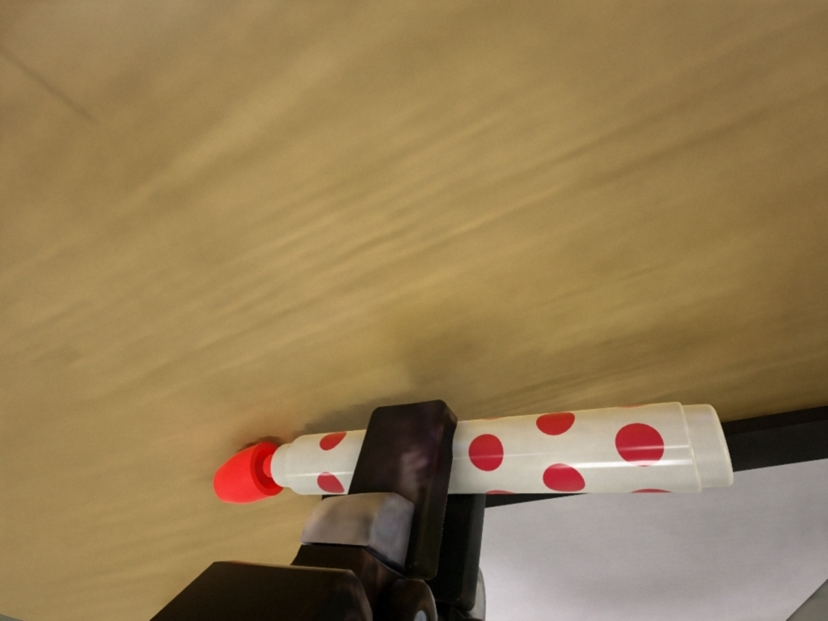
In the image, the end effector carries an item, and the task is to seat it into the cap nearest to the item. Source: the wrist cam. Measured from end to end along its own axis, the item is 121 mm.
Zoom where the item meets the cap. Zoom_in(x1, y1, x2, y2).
zoom_in(210, 380, 400, 570)
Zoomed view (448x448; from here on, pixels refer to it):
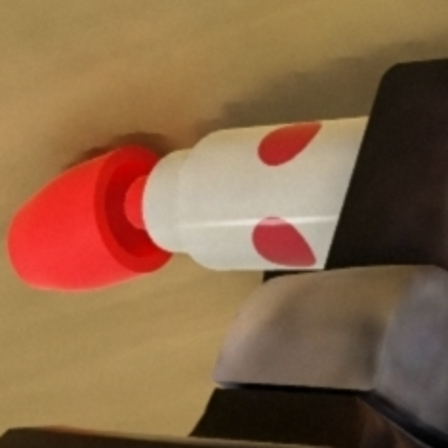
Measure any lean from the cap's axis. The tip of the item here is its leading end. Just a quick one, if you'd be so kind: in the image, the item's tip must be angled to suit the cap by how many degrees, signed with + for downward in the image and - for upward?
+12°
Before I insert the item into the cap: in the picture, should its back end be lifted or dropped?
Lifted
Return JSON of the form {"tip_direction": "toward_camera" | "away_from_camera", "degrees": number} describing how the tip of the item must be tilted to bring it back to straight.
{"tip_direction": "toward_camera", "degrees": 8}
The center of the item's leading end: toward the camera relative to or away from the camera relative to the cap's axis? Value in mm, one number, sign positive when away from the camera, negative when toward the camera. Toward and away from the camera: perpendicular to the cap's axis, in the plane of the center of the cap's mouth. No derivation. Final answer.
-4.6
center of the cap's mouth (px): (140, 207)
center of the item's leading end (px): (138, 202)
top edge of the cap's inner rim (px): (128, 160)
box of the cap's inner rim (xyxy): [105, 160, 173, 257]
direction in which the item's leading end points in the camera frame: [-0.87, 0.20, 0.46]
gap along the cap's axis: 3.9 mm
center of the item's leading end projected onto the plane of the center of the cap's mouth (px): (116, 210)
